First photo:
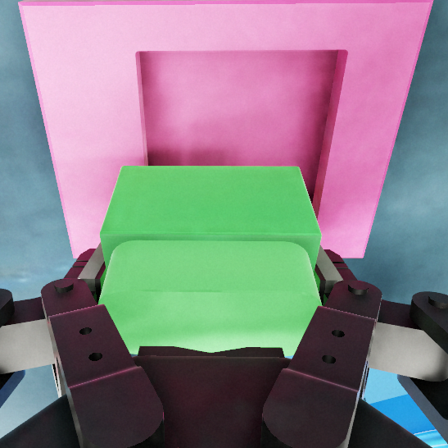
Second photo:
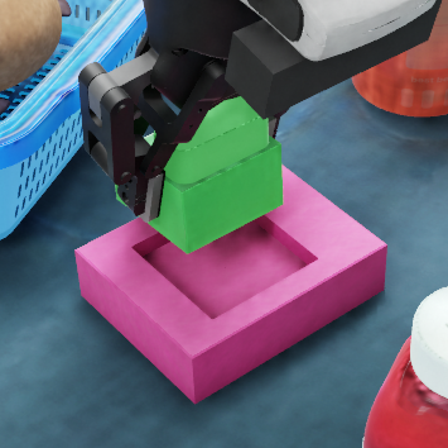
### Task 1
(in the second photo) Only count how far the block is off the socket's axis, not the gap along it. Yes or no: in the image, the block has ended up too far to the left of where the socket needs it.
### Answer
Yes
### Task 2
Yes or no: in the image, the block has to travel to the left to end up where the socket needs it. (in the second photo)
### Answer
No
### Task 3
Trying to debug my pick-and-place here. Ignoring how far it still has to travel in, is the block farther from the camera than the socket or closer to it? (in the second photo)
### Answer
Farther
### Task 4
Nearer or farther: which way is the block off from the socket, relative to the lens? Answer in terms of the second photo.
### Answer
Farther
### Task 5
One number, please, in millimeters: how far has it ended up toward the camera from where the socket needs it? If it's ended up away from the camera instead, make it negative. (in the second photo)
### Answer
-32.4 mm
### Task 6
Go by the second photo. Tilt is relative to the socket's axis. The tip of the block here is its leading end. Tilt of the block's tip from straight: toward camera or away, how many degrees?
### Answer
Toward, 4°
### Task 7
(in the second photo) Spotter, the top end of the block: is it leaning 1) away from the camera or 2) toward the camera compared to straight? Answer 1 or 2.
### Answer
1
